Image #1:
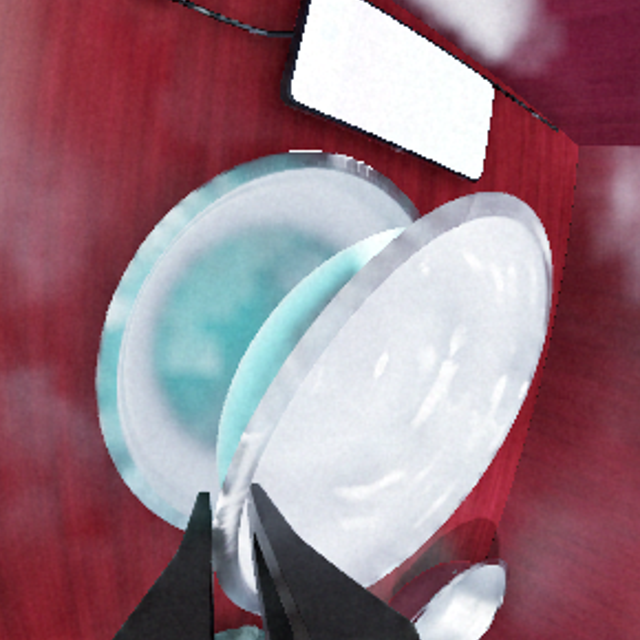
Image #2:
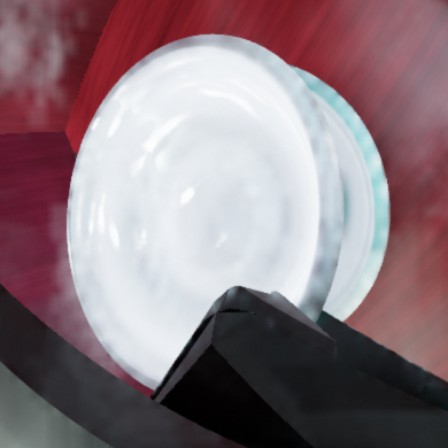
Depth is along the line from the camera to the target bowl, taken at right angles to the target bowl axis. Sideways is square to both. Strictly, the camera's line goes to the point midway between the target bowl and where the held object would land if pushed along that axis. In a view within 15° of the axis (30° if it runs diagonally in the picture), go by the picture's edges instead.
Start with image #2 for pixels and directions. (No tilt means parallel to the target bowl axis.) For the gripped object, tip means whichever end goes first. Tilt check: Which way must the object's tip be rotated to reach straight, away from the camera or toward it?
The tip must be rotated 5° toward the camera.
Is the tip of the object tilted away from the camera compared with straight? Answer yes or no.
yes
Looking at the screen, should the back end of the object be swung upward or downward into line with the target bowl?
downward
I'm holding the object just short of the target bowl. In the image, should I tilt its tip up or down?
Up
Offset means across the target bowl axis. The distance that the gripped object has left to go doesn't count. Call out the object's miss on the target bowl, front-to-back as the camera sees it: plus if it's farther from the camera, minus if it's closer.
+2 mm
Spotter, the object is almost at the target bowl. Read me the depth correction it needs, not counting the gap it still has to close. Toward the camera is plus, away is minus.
+2 mm
